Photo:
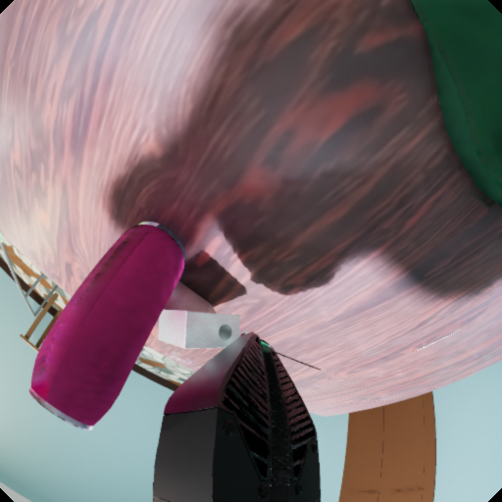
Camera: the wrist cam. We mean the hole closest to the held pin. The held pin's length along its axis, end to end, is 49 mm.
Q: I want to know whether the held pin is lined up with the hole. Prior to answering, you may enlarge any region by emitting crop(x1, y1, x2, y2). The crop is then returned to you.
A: crop(200, 290, 320, 410)
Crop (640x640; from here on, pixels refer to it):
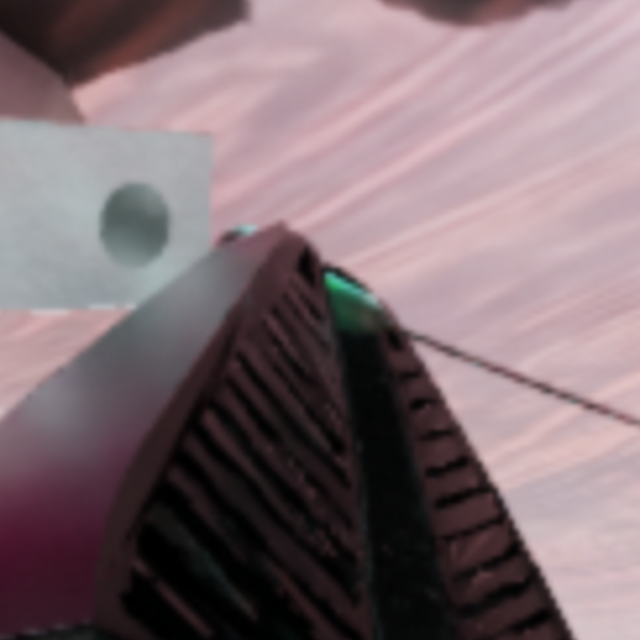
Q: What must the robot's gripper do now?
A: Swing the held pin's tail end 11 degrees up in the image and 6 degrees away from the camera, pivoting on its leading end. Shift the held pin 2.0 mm up in the image and 5.0 mm toward the camera. Then guide it straight in.
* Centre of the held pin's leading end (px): [236, 258]
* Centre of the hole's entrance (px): [135, 225]
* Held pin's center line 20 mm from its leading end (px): [370, 318]
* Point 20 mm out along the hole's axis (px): [274, 240]
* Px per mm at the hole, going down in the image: 9.8
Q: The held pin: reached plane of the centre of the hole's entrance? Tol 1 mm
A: No
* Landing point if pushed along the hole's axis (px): [171, 250]
